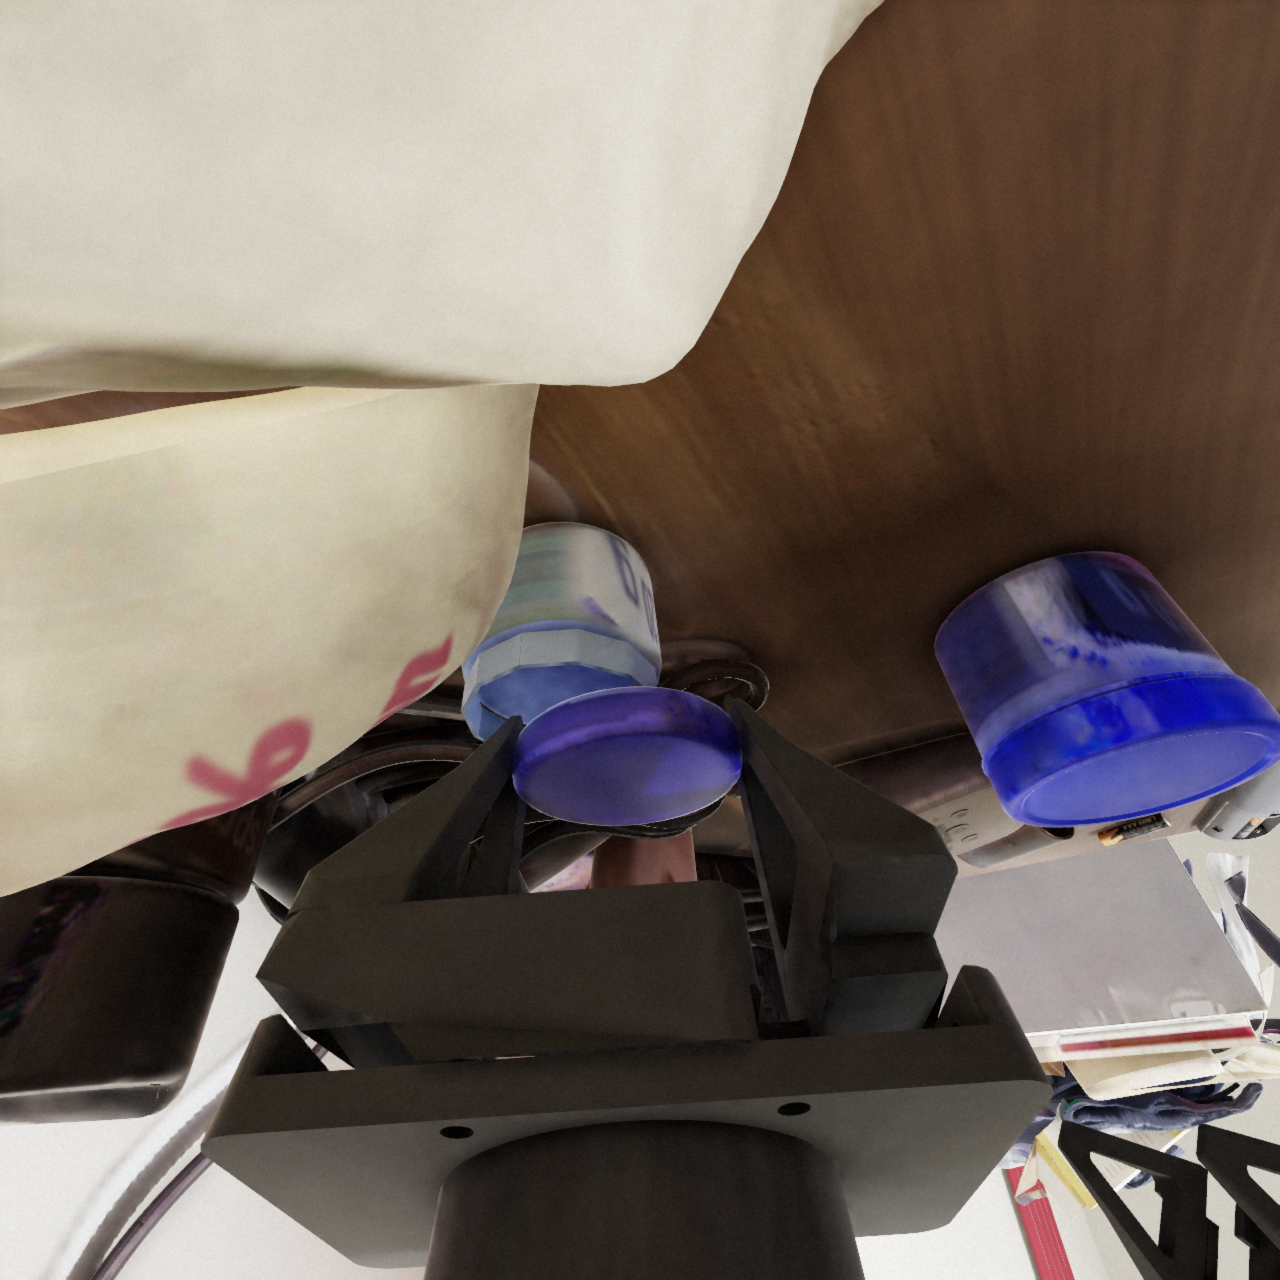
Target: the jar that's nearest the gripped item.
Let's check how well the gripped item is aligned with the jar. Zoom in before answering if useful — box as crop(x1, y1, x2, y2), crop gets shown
crop(290, 440, 930, 1080)
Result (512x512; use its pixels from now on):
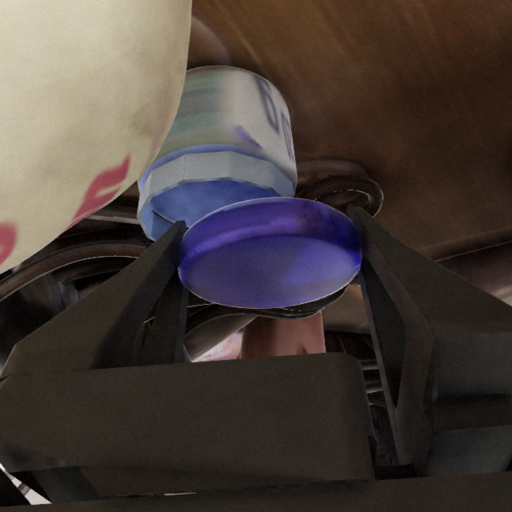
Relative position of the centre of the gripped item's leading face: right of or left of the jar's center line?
Right
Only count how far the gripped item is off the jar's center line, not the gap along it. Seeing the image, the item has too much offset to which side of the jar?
The right
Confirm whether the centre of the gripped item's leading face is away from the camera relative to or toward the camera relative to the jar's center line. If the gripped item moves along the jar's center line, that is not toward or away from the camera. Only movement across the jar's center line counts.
Away
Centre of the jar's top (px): [218, 222]
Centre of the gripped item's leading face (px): [270, 241]
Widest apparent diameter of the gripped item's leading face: 171 px
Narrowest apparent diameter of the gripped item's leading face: 82 px
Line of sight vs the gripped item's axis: 61.6°
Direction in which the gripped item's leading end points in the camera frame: [-0.06, -0.78, 0.62]
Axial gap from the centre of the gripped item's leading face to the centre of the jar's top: 6.1 mm
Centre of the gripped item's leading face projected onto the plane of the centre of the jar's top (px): [270, 225]
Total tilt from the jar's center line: 0.5°
